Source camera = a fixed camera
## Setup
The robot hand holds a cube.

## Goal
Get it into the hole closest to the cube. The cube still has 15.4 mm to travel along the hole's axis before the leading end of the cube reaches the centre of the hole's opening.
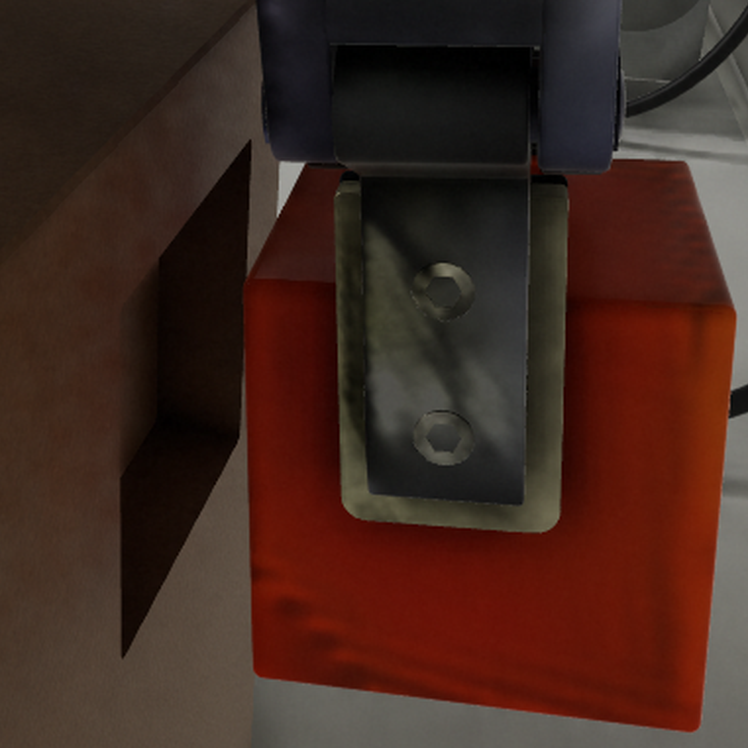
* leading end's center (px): (283, 391)
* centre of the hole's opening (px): (190, 384)
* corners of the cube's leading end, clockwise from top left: (310, 145), (313, 468), (250, 681), (240, 281)
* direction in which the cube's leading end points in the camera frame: [-0.97, -0.04, 0.25]
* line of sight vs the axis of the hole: 75°
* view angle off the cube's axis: 81°
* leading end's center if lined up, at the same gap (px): (298, 407)
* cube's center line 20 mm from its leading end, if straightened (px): (441, 423)
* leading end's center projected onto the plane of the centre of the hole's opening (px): (168, 367)
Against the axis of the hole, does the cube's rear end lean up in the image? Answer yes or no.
yes
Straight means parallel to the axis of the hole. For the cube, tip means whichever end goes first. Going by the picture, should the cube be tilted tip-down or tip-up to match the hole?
tip-up
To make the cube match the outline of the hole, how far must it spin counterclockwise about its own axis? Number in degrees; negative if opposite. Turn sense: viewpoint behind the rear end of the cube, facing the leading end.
6
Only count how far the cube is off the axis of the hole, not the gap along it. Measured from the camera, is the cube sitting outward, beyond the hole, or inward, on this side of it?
Inward
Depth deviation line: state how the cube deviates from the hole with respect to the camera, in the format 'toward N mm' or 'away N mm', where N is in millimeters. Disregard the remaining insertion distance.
toward 13 mm
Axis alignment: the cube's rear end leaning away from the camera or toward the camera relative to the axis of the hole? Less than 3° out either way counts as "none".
none
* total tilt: 8°
